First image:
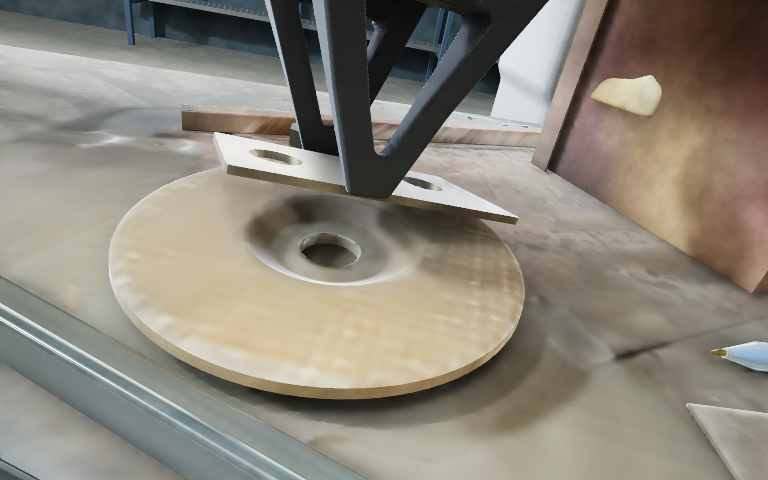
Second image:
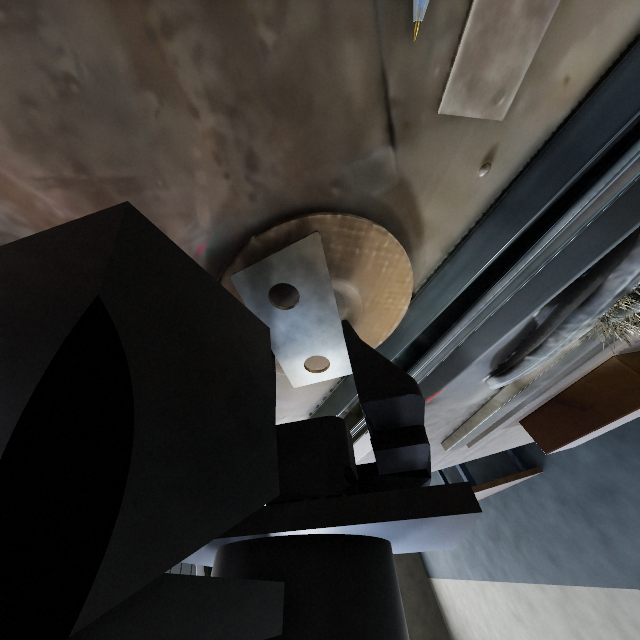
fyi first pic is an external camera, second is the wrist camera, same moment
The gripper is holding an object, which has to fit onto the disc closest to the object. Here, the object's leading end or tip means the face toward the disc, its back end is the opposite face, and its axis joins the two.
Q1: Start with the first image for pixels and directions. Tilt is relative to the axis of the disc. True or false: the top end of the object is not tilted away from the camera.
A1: False

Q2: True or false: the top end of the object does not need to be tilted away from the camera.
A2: True

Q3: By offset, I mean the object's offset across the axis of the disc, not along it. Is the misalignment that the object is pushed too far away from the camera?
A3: Yes

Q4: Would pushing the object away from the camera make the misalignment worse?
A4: Yes

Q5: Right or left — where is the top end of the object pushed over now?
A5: It is pushed over to the right.

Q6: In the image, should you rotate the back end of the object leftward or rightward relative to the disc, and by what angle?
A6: Leftward, 5°

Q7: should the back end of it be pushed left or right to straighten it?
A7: left

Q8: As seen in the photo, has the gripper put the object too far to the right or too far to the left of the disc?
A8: It has put it too far to the right.
